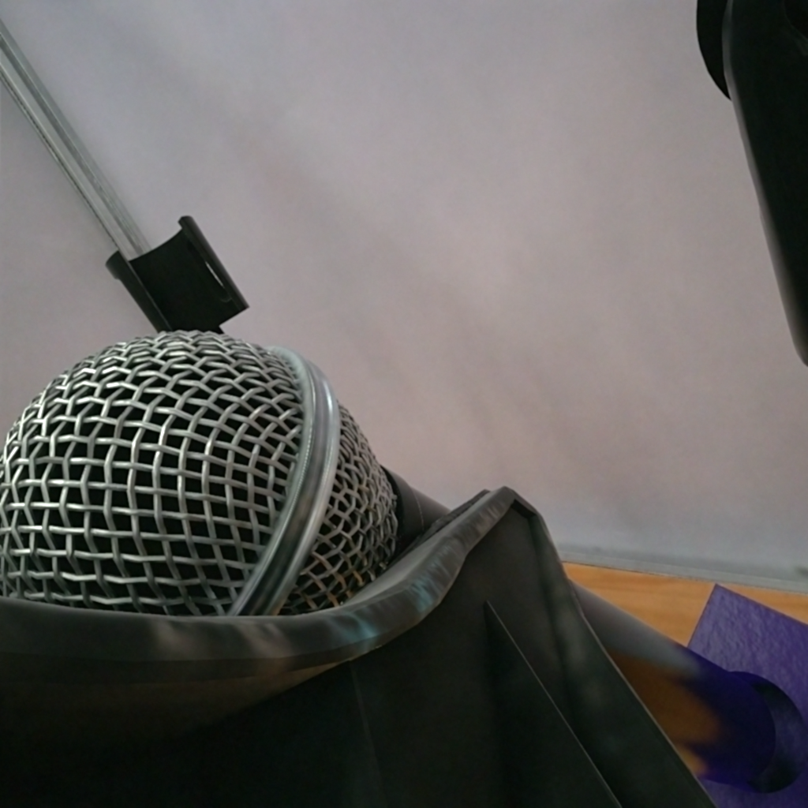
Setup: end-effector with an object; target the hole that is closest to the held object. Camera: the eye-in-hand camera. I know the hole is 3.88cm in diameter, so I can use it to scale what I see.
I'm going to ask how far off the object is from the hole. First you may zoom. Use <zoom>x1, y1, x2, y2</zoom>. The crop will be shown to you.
<zoom>558, 558, 808, 808</zoom>
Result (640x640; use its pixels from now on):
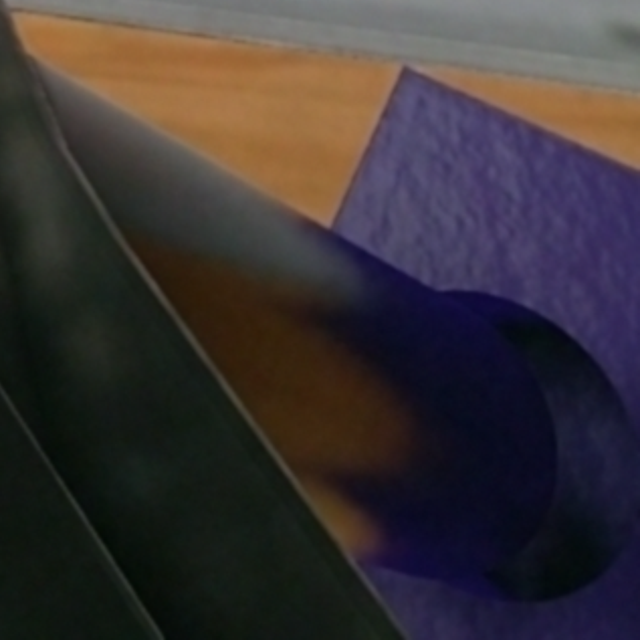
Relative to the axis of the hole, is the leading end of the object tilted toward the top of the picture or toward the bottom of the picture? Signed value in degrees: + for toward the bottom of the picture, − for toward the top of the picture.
2
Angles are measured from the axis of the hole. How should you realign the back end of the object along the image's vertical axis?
Tilt it down
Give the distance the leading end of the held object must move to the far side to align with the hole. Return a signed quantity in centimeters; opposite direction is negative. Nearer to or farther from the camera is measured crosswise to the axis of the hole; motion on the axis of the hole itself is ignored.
-0.33
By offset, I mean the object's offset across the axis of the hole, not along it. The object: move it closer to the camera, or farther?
Closer
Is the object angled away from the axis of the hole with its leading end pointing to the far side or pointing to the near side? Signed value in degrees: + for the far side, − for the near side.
-2
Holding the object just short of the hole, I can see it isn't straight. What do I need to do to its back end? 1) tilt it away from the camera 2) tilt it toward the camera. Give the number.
2
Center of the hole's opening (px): (478, 438)
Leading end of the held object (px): (413, 428)
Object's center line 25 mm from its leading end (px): (342, 397)
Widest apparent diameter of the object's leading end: 312 px
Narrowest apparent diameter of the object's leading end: 255 px
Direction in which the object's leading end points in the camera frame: [0.67, 0.46, 0.58]
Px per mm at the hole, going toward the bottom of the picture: 7.6
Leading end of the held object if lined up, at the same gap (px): (442, 425)
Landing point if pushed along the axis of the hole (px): (451, 441)
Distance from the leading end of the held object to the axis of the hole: 0.36 cm
